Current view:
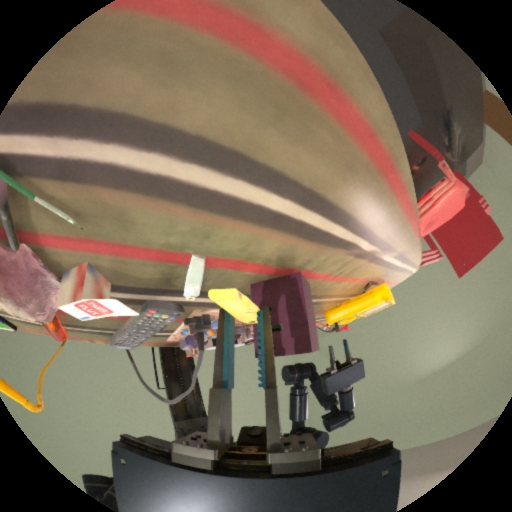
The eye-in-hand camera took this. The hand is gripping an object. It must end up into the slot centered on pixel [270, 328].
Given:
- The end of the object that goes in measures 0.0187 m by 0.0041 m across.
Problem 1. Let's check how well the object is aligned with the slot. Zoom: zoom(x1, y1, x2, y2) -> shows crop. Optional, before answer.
zoom(150, 230, 300, 380)
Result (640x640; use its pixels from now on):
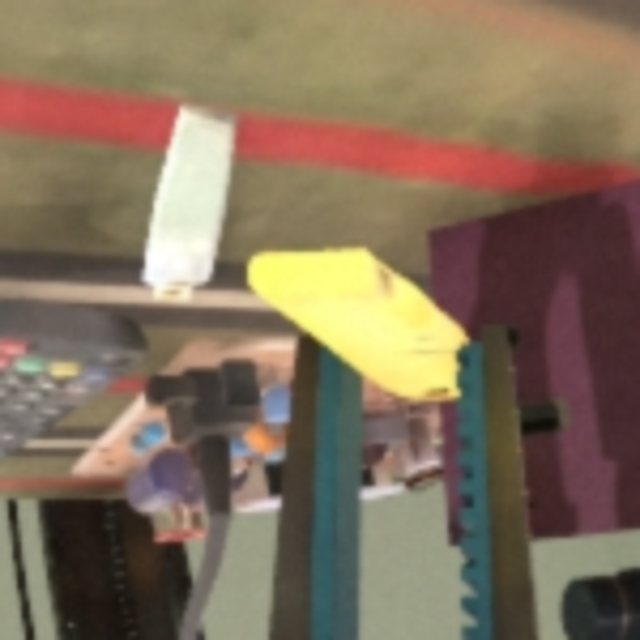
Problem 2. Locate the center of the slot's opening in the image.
[514, 421]
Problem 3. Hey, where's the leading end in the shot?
[448, 389]
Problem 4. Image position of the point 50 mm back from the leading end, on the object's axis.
[394, 341]
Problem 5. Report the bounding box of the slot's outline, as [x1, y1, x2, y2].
[469, 401, 560, 440]
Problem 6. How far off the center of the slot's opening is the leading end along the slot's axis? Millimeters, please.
19.9 mm
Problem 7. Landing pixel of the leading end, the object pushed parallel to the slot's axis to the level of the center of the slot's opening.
[488, 398]
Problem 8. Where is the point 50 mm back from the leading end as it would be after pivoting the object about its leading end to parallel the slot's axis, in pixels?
[299, 350]
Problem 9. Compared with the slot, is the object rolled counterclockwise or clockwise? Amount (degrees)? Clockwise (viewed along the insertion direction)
clockwise, 1°
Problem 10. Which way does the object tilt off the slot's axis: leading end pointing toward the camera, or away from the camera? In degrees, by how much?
away, 17°
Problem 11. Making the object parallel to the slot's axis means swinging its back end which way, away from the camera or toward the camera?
away
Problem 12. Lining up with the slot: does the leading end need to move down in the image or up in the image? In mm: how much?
down, 3.8 mm
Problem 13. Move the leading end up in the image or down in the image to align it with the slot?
down
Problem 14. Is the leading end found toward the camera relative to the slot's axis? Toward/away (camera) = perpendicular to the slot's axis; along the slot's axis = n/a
no
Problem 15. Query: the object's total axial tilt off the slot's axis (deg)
17°
